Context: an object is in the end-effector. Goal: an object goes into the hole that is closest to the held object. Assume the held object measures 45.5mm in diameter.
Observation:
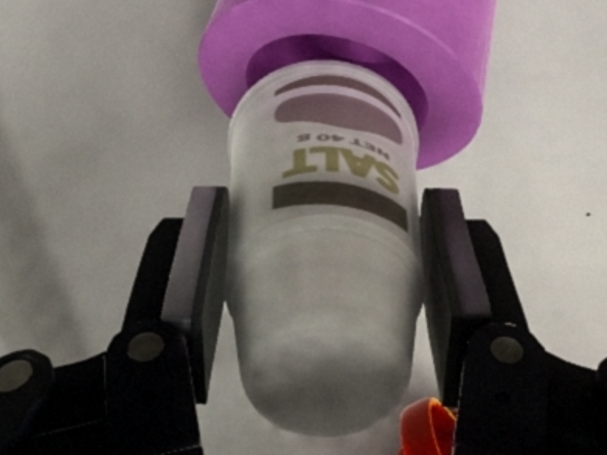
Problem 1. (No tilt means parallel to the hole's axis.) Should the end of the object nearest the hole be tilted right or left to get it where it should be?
right
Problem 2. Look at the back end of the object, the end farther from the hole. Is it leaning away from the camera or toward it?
Toward it
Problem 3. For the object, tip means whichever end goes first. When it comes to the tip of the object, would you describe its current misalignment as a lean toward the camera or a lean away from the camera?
Away
